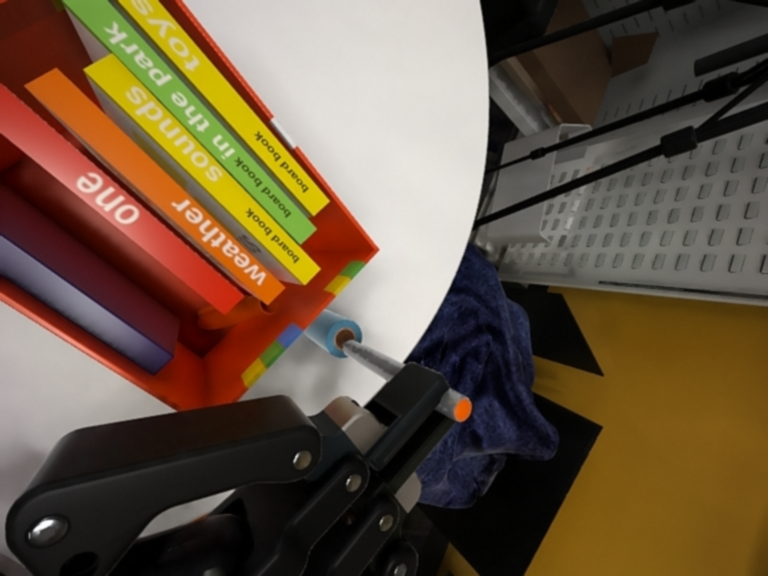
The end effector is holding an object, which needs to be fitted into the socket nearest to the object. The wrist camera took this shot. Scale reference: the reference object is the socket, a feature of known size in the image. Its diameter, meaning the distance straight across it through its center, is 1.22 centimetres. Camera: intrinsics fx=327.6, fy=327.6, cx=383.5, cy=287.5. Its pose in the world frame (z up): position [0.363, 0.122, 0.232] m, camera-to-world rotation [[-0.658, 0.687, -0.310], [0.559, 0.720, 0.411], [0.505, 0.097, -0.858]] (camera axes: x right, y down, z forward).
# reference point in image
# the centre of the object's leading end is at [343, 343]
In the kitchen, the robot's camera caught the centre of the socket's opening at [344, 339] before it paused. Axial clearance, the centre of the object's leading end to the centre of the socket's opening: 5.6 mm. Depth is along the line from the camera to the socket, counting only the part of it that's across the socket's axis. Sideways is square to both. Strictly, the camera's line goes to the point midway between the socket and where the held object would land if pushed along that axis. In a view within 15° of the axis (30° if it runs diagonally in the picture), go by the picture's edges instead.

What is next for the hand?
Shift the object 3 mm toward the top of the picture and 2 mm further from the camera. Then guide it straight in.

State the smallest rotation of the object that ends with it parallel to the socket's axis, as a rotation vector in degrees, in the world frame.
[-1, 1, 0]

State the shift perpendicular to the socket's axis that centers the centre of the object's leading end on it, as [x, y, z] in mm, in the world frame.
[-3.3, 1.6, 0.0]

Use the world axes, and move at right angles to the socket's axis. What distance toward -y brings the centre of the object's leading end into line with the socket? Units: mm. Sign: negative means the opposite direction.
-2

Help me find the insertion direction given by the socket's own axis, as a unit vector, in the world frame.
[0.00, 0.00, -1.00]
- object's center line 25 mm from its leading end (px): [362, 354]
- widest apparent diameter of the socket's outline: 20 px
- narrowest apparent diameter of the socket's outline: 17 px
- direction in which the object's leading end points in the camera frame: [-0.51, -0.08, 0.86]
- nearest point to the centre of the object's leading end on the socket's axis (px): [348, 341]
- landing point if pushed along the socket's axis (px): [339, 341]
